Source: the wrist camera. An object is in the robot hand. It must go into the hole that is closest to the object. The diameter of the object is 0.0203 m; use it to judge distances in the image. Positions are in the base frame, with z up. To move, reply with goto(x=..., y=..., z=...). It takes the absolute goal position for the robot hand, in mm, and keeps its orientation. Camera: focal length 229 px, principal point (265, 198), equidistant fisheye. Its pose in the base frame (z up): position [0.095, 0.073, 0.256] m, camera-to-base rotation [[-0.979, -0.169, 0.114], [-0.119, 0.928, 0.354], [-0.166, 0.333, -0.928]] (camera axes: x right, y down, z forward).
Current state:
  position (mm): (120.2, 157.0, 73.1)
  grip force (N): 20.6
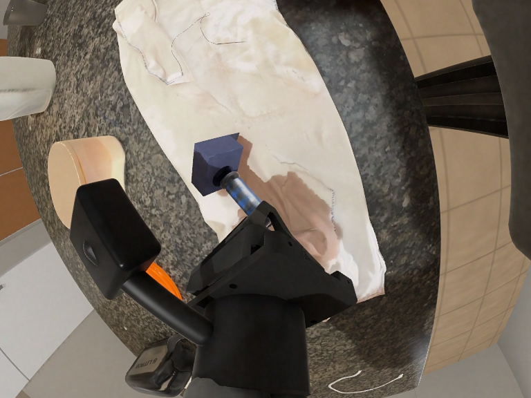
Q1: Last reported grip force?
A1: 20.6 N
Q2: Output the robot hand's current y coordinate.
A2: 157.0
